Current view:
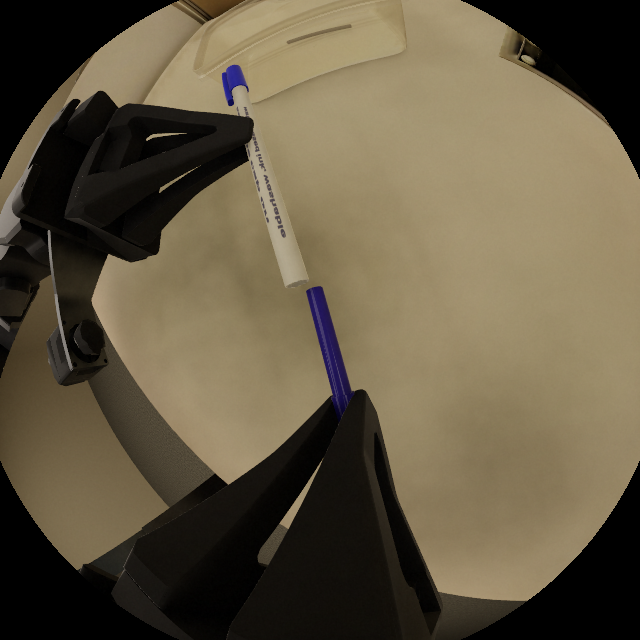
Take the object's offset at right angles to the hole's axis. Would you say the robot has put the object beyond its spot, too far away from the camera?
Yes
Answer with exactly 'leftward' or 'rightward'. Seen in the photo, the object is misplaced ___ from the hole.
rightward
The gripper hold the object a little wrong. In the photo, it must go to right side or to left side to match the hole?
Left side
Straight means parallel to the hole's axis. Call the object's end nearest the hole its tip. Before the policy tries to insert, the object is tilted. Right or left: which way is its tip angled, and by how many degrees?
Right, 3 degrees
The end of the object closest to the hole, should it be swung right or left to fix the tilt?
It should be swung left.
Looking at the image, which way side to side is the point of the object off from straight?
Right
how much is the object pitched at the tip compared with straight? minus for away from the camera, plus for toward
-8°
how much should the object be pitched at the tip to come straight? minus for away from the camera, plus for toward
+8°
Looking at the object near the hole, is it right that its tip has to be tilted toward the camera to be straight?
Yes
